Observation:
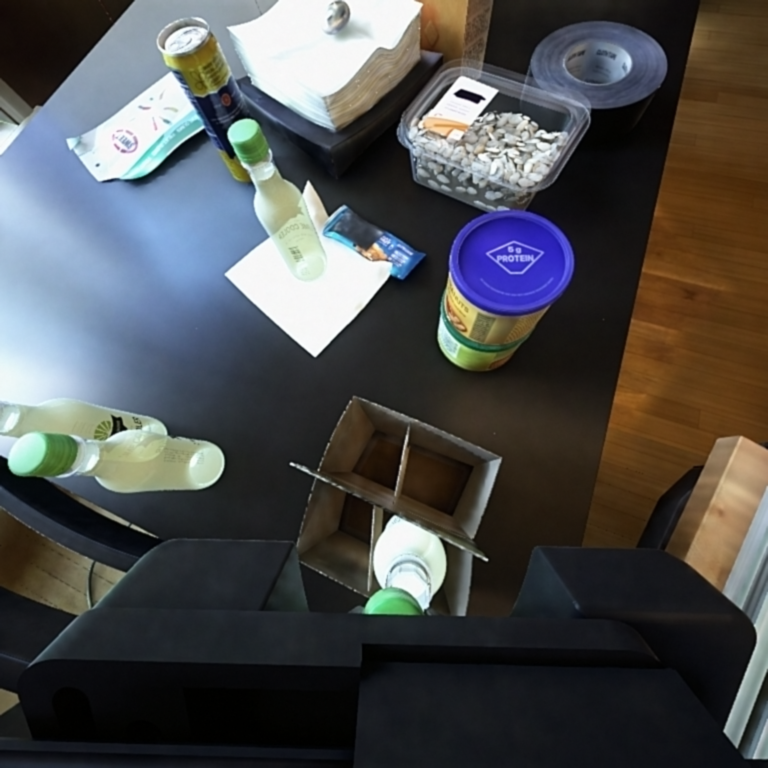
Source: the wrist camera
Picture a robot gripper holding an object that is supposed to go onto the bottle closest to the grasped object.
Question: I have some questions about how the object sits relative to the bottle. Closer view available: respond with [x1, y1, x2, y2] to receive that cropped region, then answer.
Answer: [300, 530, 460, 690]
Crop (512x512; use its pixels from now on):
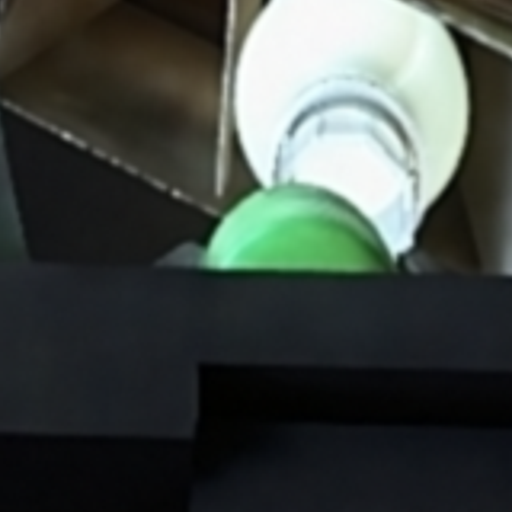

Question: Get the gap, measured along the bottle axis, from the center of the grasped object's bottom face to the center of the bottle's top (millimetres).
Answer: 17.4 mm

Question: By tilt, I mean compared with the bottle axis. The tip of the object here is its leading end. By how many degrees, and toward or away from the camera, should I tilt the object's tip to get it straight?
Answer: 6 degrees, toward the camera.

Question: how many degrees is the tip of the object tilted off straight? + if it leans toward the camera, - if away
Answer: -6°

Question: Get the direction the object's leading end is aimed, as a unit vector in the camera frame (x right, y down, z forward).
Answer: [-0.02, 0.38, 0.93]

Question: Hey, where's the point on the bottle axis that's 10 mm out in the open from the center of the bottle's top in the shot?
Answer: (342, 235)

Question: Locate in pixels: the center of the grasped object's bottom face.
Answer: (298, 299)

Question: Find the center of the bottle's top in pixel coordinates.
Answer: (344, 210)

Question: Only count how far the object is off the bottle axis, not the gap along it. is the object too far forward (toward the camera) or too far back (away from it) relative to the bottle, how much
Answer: too far back, 5.5 mm

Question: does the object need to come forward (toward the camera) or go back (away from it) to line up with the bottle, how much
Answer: forward, 5.5 mm

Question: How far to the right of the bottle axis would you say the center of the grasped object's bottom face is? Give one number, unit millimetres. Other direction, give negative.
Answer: -4.8

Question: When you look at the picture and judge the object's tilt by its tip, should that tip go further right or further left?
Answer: The tip should go further right.

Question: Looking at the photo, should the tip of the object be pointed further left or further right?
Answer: It should be pointed further right.

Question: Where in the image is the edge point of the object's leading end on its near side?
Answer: (310, 183)

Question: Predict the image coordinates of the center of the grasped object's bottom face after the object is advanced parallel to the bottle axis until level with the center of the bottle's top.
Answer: (306, 247)
